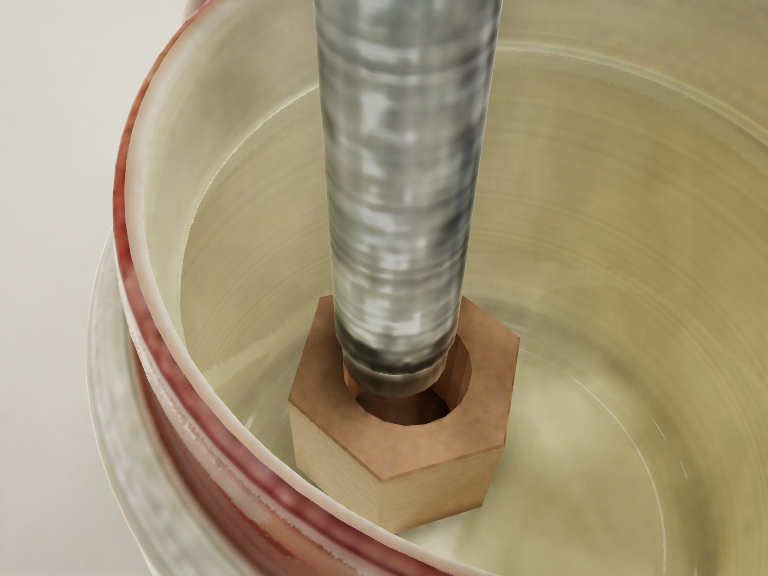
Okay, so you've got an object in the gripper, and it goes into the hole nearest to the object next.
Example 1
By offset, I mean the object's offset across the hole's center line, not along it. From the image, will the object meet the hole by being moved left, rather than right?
No
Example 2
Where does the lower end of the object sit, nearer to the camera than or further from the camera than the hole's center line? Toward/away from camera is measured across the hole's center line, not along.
further
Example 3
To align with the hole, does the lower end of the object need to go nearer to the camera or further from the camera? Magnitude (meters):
0.0007 m nearer
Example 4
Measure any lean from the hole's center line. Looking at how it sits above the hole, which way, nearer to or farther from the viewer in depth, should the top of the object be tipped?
Toward the viewer
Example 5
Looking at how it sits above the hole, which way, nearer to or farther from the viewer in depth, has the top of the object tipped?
Away from the viewer
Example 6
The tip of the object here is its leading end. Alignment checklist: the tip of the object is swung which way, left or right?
right
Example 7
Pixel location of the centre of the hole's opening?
(407, 366)
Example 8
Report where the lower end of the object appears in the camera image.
(394, 358)
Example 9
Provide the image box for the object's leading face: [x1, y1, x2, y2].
[345, 317, 444, 401]
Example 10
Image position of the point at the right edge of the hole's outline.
(472, 373)
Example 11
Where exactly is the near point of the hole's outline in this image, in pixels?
(401, 425)
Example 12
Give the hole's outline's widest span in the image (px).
129
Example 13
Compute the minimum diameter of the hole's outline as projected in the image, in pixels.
113
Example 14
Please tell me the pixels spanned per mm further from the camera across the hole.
5.7
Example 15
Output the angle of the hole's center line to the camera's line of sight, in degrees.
29
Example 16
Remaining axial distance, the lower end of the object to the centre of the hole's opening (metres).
0.0009 m
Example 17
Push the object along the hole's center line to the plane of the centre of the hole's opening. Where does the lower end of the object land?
(394, 360)
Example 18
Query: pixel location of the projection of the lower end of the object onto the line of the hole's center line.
(407, 363)
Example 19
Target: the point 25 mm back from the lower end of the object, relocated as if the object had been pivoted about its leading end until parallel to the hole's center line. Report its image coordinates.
(403, 261)
